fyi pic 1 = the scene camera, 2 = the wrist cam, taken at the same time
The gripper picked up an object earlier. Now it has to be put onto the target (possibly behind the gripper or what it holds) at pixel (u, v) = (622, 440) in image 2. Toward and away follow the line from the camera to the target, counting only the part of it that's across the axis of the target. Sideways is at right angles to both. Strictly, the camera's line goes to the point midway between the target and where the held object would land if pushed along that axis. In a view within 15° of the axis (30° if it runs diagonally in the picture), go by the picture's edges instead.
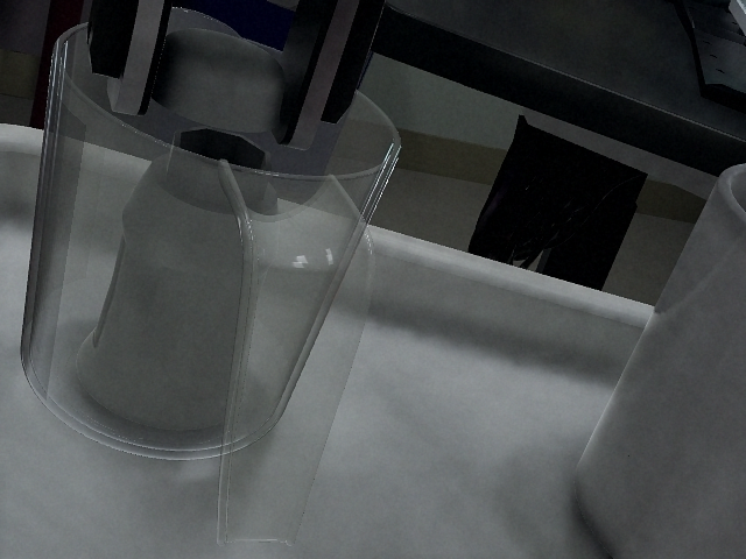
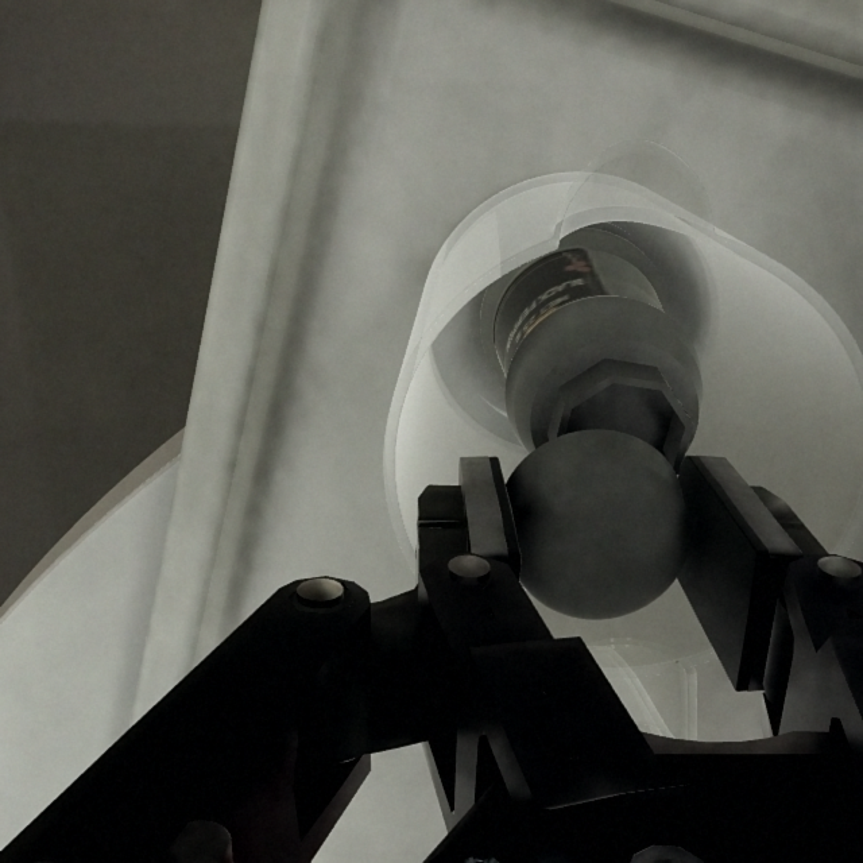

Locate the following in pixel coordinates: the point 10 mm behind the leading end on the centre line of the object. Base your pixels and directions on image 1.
(223, 59)
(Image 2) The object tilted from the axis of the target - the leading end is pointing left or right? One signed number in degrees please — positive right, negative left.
-2
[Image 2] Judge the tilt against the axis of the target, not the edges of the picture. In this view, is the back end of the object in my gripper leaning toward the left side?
No
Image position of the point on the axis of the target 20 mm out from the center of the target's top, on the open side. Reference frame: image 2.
(644, 493)
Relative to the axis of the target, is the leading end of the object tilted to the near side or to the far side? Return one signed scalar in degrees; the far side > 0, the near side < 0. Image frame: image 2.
1
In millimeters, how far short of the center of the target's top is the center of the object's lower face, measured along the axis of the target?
14.4 mm
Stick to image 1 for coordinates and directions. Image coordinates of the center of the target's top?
(223, 150)
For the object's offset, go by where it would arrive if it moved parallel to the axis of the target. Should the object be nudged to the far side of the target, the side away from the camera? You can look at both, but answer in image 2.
No
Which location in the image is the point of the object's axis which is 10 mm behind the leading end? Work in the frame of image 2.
(601, 545)
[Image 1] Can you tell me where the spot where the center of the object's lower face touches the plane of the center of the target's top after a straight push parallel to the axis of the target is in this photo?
(197, 158)
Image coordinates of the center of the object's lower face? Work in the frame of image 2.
(590, 515)
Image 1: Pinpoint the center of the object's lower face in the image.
(212, 101)
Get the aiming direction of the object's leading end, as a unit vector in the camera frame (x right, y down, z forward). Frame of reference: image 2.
[-0.03, -0.39, 0.92]
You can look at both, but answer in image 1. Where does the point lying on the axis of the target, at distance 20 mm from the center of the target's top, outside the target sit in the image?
(244, 72)
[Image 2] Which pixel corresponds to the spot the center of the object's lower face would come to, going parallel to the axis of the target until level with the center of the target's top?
(578, 475)
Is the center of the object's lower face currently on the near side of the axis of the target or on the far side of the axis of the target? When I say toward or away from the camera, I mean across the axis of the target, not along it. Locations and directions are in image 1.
near side
